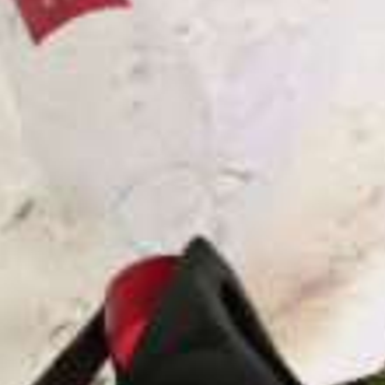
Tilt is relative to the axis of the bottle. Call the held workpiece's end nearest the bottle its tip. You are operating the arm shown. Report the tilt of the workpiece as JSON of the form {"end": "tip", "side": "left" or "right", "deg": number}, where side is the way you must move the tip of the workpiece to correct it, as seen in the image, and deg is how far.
{"end": "tip", "side": "left", "deg": 12.3}

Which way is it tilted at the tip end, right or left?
right

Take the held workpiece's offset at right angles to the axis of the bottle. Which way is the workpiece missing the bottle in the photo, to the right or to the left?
It's missing it to the left.

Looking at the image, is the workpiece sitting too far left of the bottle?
Yes

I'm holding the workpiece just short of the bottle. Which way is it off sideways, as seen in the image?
Left.
